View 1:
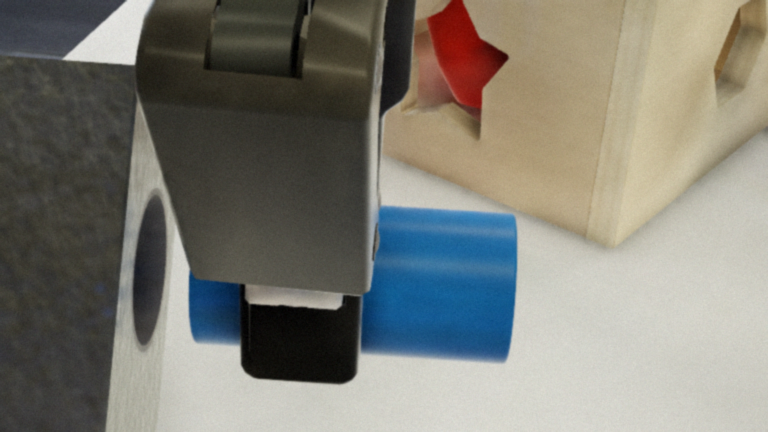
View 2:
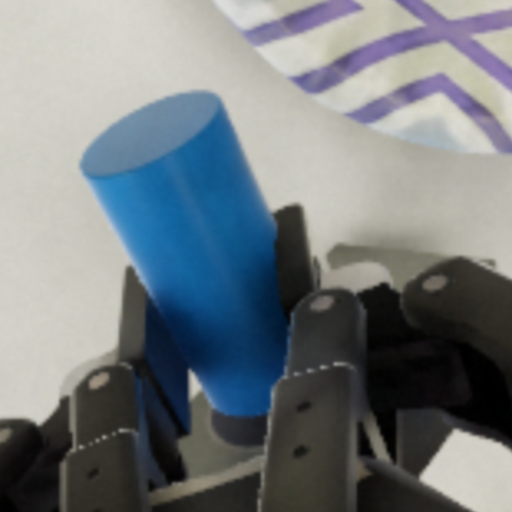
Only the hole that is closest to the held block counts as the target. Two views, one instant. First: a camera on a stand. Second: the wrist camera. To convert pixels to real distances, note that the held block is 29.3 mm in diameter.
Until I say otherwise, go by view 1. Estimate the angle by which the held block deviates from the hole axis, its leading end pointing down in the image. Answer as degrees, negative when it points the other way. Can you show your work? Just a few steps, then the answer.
Leading end at (201, 268)
50 mm back along its center line: (458, 285)
If it were straight, that would be at (458, 288)
The difference has a component of 2.8 px up in the image
At about 5.17 px/mm, that's 2.8 / 5.17 = 0.5 mm
Its tail end leans asin(0.5 / 50) = 1° that way, so its leading end points down in the image
So: 1
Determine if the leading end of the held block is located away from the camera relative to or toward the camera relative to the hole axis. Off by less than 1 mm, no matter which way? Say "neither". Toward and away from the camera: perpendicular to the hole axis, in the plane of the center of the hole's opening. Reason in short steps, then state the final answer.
View 1: leading end at (201, 268), hole at (150, 270)
View 2: leading end at (267, 370), hole at (271, 399)
Let g be the gap along the axis, d the offset away from view 1's camera, and s the offset downward in view 1
s ≈ -1.0 mm
In view 1 it looks 9.8 mm out along the axis: 0.98 g + 0.2 d = 9.8
In view 2 it looks 2.1 mm across the axis (right is positive): -0.59 d + 0.8 s = 2.1
Solving: g = 11.0 mm, d = -4.9 mm
So: Toward
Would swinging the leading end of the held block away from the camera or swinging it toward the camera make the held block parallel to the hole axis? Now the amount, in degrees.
0 deg
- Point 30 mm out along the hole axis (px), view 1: (300, 281)
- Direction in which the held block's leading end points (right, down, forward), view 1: [-1.00, -0.06, 0.02]
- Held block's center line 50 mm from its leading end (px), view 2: (171, 177)
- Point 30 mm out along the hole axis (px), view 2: (221, 297)
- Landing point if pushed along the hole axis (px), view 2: (285, 406)
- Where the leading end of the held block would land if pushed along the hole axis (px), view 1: (145, 264)
